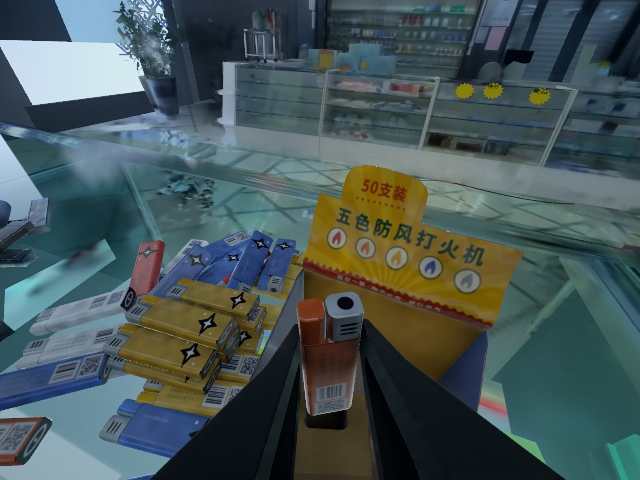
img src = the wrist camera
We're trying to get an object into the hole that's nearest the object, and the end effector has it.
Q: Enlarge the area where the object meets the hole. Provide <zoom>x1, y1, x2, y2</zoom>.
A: <zoom>220, 250, 400, 430</zoom>
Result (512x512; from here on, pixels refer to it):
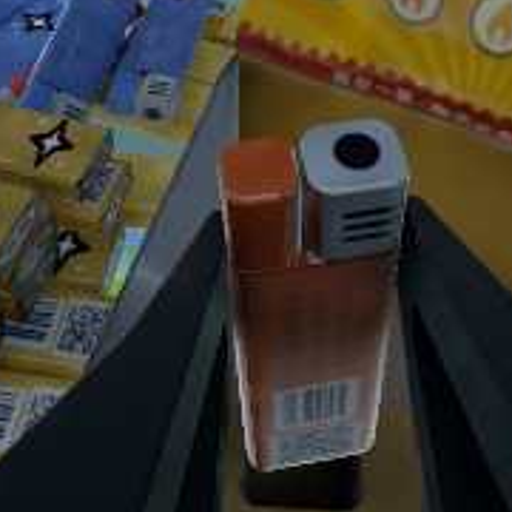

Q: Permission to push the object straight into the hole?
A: Not yet. Swing the object's tail end 4 degrees right, pivoting on its bottom. Turn it 11 degrees clockwise, as seen from its tail end. Then guide it straight in.

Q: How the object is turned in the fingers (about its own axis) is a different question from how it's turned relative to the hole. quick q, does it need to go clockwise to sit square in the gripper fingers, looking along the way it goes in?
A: yes

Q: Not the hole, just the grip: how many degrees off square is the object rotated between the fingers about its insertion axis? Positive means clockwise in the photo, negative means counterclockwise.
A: -9°
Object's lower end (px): [308, 428]
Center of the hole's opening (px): [301, 473]
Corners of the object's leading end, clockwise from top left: [242, 408], [363, 386], [378, 450], [249, 475]
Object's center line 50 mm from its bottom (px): [310, 290]
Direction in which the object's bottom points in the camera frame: [0.02, 0.80, 0.60]
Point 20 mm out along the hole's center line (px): [307, 433]
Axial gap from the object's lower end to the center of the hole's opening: 21.4 mm
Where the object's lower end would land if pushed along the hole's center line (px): [302, 471]
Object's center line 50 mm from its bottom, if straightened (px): [330, 292]
